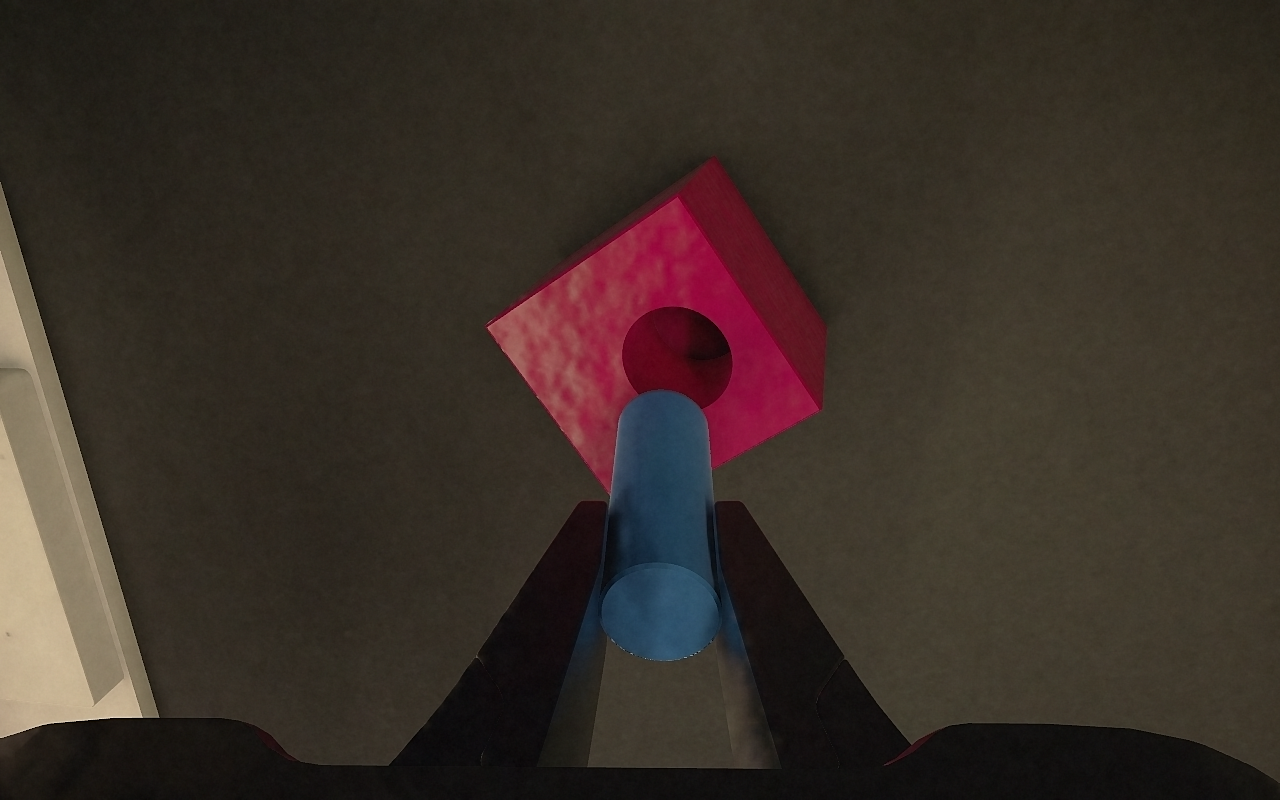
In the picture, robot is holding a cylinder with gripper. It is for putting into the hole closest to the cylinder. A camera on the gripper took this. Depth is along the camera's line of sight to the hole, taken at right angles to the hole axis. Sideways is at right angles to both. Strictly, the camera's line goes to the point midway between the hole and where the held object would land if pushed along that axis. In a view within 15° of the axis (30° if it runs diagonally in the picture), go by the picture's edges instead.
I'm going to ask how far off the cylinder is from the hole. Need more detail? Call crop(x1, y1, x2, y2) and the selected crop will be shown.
crop(460, 240, 930, 710)
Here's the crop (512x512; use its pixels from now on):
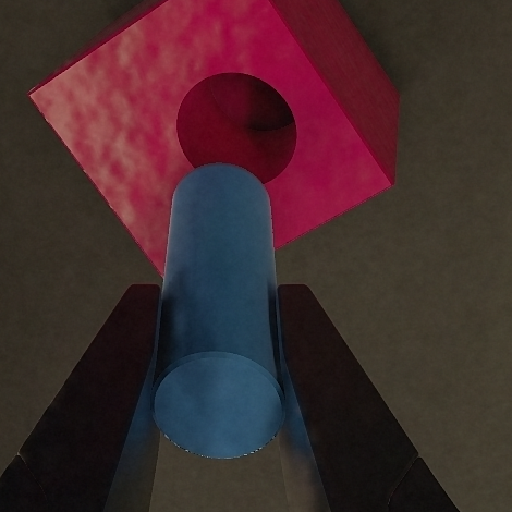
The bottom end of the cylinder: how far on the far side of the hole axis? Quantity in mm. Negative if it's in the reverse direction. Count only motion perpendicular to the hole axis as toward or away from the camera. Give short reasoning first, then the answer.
Leading end at (221, 206), hole at (236, 131)
Gap along the axis ≈ 11.2 mm
Pushed straight in, it lands at (232, 180)
Its miss has a component of 46.3 px away from the camera
Scale that way ≈ 5.37 px/mm
Offset = 46.3 / 5.37 = 8.6 mm
So: 8.6
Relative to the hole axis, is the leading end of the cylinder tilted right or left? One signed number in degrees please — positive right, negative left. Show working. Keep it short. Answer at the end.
Leading end at (221, 206)
50 mm back along its center line: (216, 404)
If it were straight, that would be at (147, 371)
The difference has a component of 76.3 px right
At about 8.37 px/mm, that's 76.3 / 8.37 = 9.1 mm
Its rear end leans asin(9.1 / 50) = 10° that way, so its leading end points left
So: -10
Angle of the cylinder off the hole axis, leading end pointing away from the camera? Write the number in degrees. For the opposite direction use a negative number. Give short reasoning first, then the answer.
If it were straight, the cylinder would be seen about 26° from end-on
It's seen about 28° from end-on
Its rear end leans 28 - 26 = 2° away from the camera, so its leading end points toward the camera
So: -2
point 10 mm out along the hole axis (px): (226, 151)
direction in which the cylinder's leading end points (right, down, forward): [0.03, -0.45, 0.89]
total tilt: 11 degrees
